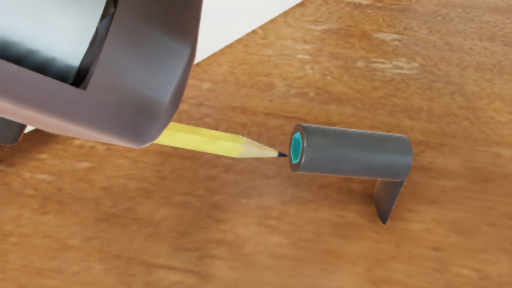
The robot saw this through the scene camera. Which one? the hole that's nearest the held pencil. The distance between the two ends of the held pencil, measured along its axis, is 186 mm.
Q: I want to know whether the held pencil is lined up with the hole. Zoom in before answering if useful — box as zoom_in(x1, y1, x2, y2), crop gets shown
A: zoom_in(220, 90, 340, 210)
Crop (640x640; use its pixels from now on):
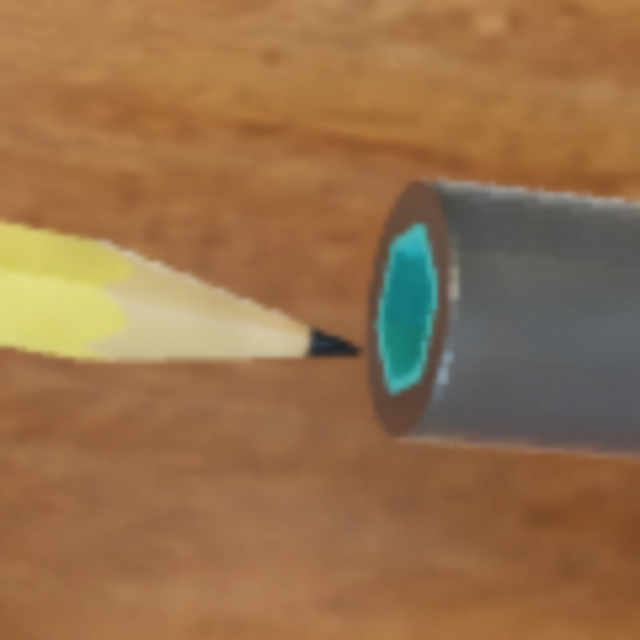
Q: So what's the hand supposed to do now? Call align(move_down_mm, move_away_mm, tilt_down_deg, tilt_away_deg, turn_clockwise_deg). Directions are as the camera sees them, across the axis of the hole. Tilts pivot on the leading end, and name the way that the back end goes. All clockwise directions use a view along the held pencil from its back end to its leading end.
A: align(-3.1, 0.4, 5, 8, 0)
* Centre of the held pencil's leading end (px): (362, 352)
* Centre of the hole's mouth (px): (406, 308)
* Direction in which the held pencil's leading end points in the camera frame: [0.91, 0.18, 0.37]
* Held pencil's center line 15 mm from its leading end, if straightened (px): (140, 331)
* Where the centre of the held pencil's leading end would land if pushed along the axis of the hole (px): (403, 356)
